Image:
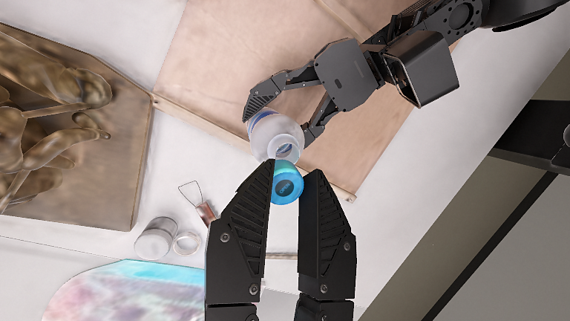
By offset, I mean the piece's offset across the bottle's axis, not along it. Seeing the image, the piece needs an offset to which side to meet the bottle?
The right
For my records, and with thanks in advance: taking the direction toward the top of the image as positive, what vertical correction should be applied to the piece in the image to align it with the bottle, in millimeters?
+8 mm
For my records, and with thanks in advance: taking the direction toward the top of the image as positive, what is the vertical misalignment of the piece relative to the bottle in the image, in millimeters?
-8 mm
